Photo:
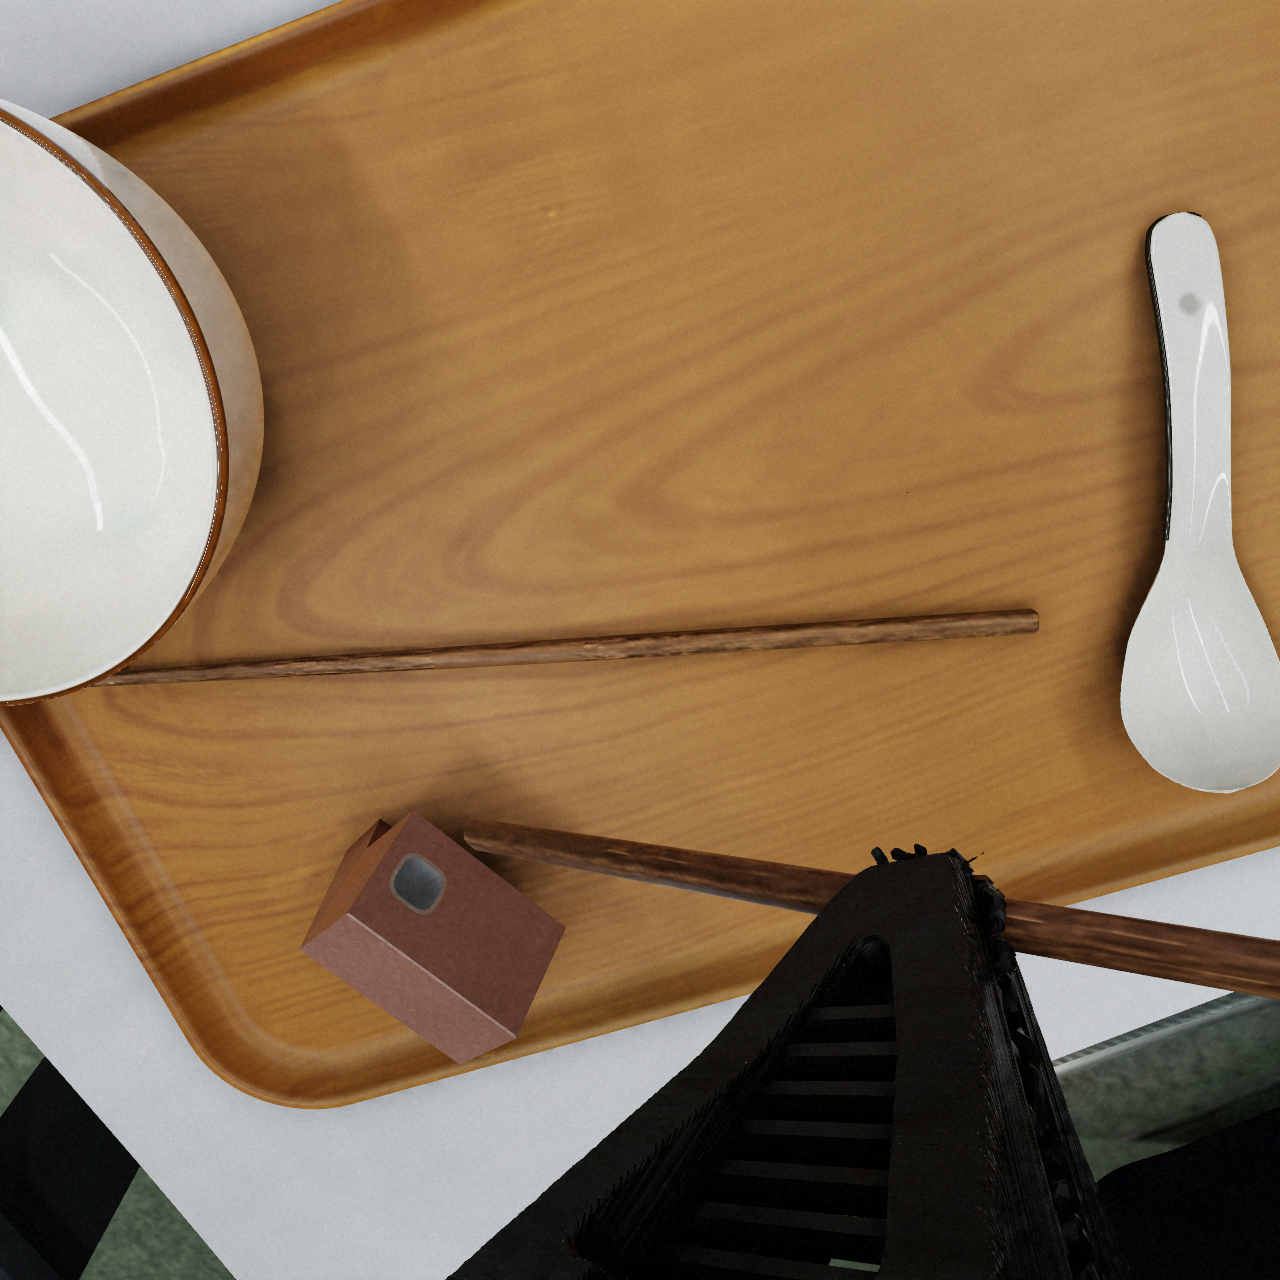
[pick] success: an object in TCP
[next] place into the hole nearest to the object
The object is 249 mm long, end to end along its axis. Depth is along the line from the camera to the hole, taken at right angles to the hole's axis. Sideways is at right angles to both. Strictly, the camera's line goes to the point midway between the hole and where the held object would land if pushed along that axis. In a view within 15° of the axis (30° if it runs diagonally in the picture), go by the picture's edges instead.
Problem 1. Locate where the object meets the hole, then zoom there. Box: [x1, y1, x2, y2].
[310, 680, 580, 950]
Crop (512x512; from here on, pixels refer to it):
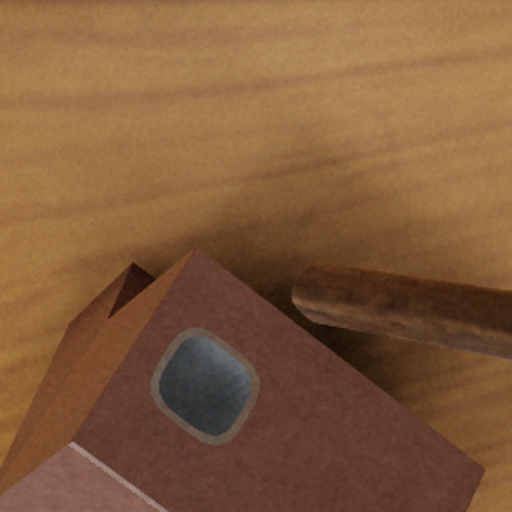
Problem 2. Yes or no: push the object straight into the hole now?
No. Tilt the object's back end 20 degrees up in the image and 16 degrees away from the camera, pivoting on its leading end. Then guide it straight in.
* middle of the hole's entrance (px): (205, 385)
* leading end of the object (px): (314, 291)
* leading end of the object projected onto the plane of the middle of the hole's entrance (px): (190, 383)
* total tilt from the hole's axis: 26 degrees
